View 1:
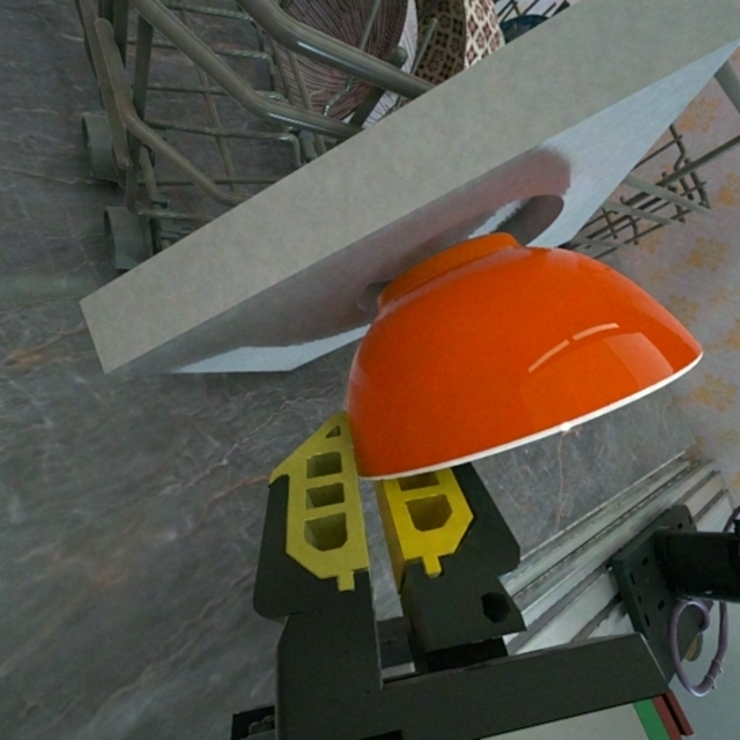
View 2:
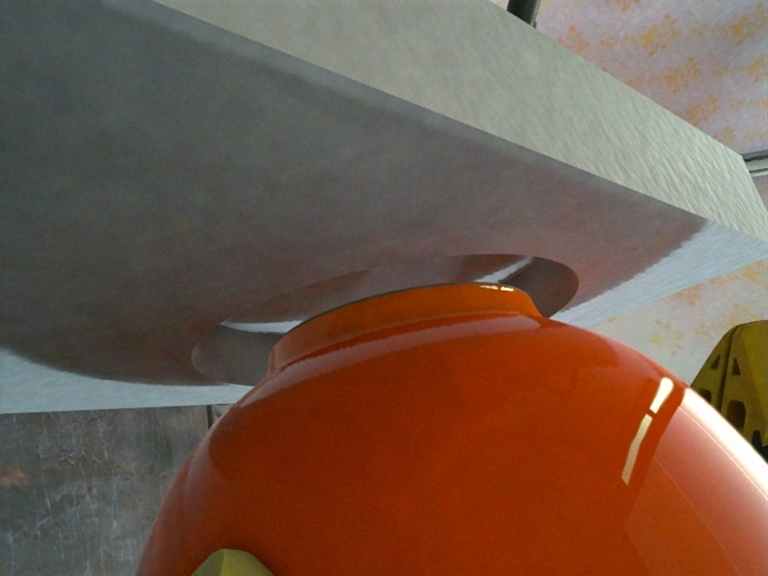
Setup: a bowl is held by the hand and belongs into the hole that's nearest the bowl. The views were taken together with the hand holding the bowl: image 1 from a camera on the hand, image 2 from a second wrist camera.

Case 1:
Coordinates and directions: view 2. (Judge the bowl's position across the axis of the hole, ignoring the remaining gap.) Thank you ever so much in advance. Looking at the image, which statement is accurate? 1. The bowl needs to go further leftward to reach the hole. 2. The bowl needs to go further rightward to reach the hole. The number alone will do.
1
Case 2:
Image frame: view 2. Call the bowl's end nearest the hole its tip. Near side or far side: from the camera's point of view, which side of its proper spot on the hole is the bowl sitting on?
Near side
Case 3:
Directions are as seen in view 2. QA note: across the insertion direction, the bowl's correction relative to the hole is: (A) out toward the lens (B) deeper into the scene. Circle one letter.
B
